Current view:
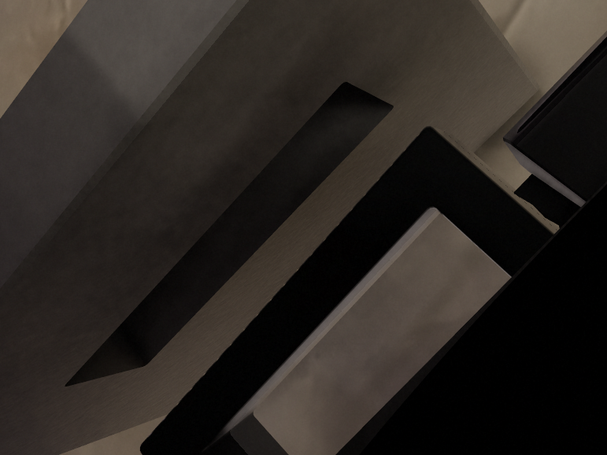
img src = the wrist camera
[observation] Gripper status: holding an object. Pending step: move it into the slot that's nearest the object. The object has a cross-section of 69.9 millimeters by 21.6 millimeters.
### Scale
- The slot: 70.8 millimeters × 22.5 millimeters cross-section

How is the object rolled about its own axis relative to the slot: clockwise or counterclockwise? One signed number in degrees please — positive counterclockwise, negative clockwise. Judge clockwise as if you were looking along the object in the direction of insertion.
-1.0
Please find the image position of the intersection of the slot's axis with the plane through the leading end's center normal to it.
(273, 306)
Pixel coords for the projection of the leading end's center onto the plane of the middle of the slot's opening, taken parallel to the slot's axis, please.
(247, 231)
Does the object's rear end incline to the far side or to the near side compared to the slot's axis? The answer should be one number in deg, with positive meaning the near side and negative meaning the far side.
-5.8
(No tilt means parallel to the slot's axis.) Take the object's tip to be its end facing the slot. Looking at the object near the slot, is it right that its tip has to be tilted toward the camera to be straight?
No
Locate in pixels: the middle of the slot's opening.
(228, 247)
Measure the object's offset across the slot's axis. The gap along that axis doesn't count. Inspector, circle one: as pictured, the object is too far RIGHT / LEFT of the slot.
Right
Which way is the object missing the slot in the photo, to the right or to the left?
It's missing it to the right.
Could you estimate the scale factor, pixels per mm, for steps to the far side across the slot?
2.0
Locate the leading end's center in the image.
(293, 289)
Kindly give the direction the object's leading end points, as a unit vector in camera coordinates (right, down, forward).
[-0.69, -0.68, 0.25]
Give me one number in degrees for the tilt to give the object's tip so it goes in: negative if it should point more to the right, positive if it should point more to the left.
-6.1°
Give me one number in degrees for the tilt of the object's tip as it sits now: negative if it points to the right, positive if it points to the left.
+6.1°
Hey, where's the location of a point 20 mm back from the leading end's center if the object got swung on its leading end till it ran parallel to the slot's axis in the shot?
(372, 388)
